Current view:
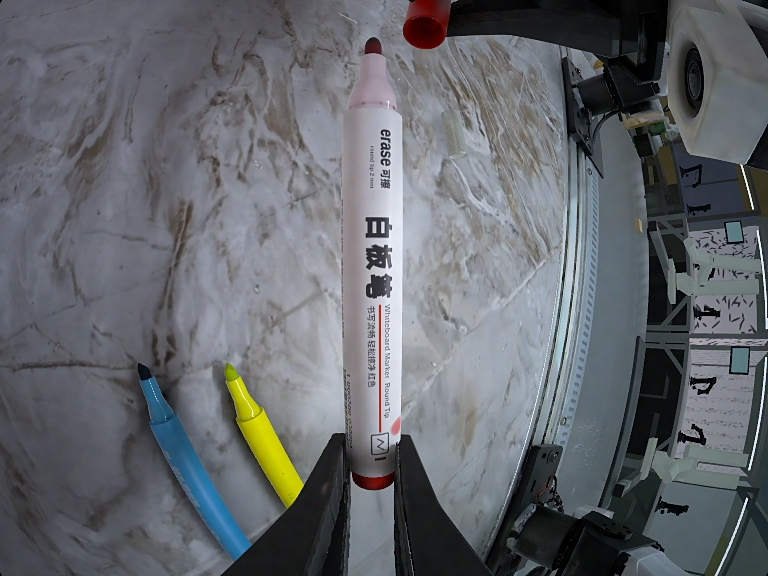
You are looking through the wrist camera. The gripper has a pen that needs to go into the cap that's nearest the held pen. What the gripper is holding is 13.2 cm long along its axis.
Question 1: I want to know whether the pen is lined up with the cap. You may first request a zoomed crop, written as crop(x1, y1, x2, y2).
crop(290, 0, 470, 180)
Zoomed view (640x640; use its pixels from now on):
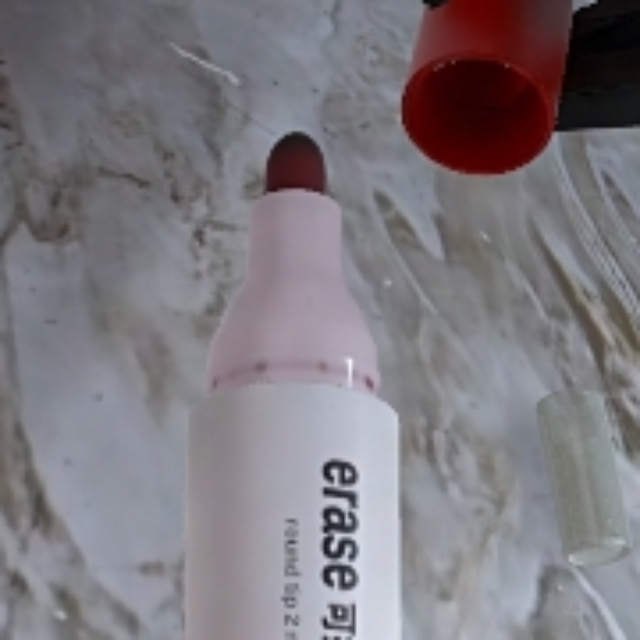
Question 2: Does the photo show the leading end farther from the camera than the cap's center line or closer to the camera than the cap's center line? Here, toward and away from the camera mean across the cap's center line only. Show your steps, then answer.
Leading end at (296,134), cap at (477,116)
Gap along the axis ≈ 26.2 mm
Pushed straight in, it lands at (347,13)
Its miss has a component of 67.8 px closer to the camera
Scale that way ≈ 8.27 px/mm
Offset = 67.8 / 8.27 = 8.2 mm
Answer: closer
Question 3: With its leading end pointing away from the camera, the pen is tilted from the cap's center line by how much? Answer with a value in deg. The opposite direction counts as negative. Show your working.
If it were straight, the pen would be seen about 32° from end-on
It's seen about 55° from end-on
Its rear end leans 55 - 32 = 23° farther from the camera, so its leading end points closer to the camera
Answer: -23
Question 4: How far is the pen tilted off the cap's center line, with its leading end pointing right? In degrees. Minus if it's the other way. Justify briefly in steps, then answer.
Leading end at (296,134)
30 mm back along its center line: (291,463)
If it were straight, that would be at (209,360)
The difference has a component of 97.7 px right
At about 14.65 px/mm, that's 97.7 / 14.65 = 6.7 mm
Its rear end leans asin(6.7 / 30) = 13° that way, so its leading end points left
Answer: -13
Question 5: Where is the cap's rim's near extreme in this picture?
(495,64)
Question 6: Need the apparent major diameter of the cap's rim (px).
135 px
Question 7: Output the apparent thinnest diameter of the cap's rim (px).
106 px
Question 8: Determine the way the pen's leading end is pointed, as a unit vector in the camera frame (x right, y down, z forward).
[0.00, -0.99, -0.14]
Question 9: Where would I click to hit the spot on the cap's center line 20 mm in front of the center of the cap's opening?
(458,215)
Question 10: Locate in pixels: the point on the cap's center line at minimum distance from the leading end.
(451,252)
